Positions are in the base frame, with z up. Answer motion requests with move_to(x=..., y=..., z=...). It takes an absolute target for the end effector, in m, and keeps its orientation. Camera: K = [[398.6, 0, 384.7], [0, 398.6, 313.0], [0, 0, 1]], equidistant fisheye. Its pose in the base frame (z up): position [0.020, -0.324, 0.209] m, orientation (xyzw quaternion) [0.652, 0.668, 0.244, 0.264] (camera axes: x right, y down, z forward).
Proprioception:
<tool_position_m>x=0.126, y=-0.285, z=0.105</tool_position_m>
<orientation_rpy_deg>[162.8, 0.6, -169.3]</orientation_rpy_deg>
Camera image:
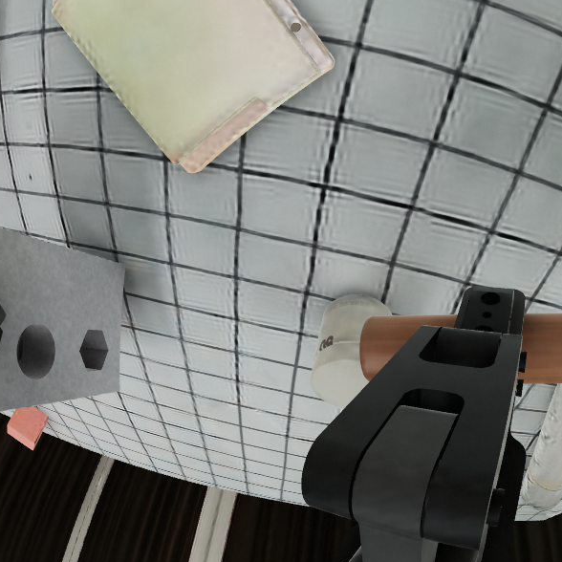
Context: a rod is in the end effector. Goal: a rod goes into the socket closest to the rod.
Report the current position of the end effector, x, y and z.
x=0.126, y=-0.285, z=0.105

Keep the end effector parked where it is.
move_to(x=0.126, y=-0.285, z=0.105)

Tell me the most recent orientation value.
[162.8, 0.6, -169.3]

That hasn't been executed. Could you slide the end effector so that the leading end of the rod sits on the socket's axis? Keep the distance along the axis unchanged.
move_to(x=0.132, y=-0.285, z=0.116)
